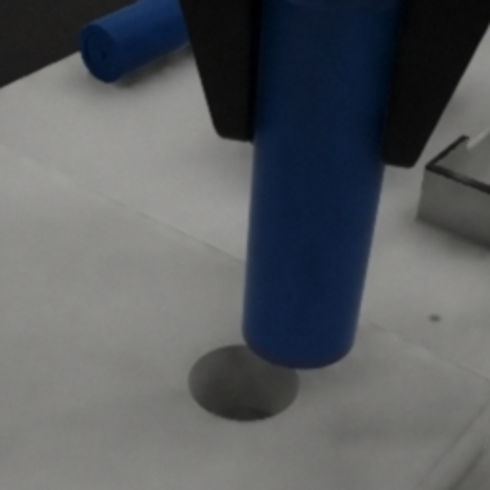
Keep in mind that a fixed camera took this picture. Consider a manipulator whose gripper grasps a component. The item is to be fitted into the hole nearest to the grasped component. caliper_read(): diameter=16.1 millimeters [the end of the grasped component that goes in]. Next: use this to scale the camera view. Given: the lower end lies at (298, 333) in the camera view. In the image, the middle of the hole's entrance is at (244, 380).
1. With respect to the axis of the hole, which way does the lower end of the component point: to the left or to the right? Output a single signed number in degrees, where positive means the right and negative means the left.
-1
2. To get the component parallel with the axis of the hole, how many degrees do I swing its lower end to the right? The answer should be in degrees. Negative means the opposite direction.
1
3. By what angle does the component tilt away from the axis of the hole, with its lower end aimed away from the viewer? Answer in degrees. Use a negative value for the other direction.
1
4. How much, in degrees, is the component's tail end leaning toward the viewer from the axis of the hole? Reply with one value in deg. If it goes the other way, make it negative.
1
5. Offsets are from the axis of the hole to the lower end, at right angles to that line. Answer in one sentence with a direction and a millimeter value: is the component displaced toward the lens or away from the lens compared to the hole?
It is displaced 3.1 mm toward the lens.
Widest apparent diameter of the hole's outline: 111 px
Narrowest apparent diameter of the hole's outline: 75 px
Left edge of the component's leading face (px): (241, 328)
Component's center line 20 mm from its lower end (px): (310, 214)
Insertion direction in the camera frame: [-0.03, 0.73, 0.68]
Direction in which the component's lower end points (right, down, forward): [-0.03, 0.72, 0.70]
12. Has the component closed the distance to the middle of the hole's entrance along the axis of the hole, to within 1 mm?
No
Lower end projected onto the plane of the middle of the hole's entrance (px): (292, 398)
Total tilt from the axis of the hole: 1 degree
